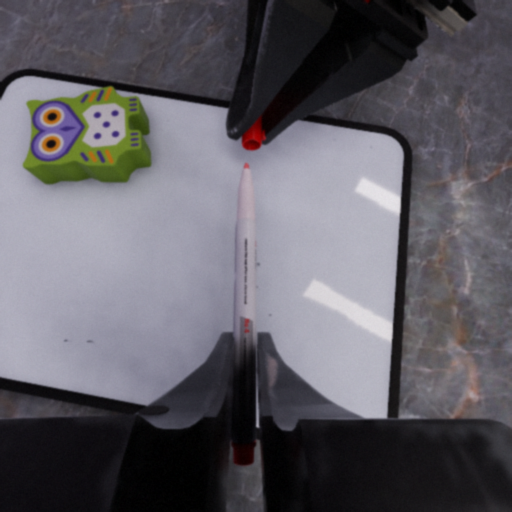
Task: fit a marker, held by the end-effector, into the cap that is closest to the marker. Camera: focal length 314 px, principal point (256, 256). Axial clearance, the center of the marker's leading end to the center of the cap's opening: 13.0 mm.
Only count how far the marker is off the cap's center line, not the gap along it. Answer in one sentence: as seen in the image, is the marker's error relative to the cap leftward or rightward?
Its error is leftward.
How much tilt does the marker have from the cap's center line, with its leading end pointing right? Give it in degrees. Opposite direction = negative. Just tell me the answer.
0
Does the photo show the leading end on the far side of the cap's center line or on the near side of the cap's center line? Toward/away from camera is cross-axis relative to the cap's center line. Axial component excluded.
Near side
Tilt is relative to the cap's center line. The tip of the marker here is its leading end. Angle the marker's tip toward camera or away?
toward
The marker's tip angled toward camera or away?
away
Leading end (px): (246, 163)
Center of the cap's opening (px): (251, 145)
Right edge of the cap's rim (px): (260, 145)
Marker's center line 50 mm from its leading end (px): (245, 256)
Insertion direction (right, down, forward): [-0.01, -0.97, 0.25]
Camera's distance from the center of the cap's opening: 17.8 cm
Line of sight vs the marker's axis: 57°
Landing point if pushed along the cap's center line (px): (246, 140)
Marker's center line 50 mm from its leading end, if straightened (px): (246, 258)
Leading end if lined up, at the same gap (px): (251, 166)
